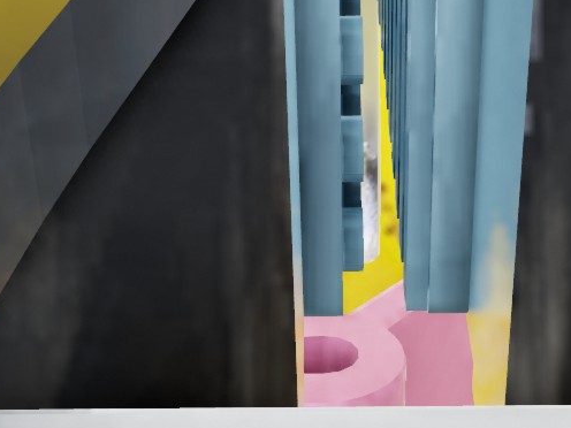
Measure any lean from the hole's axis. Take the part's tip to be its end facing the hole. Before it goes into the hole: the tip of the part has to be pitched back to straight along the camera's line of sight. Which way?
Toward the lens
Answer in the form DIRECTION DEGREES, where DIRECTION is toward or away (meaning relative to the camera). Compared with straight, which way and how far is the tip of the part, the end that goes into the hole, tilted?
away 7
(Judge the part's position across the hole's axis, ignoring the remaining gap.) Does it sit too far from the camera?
No.
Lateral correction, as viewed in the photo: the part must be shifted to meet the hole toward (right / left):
Left
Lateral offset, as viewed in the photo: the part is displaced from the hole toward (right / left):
Right
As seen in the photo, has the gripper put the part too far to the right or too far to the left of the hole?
It has put it too far to the right.
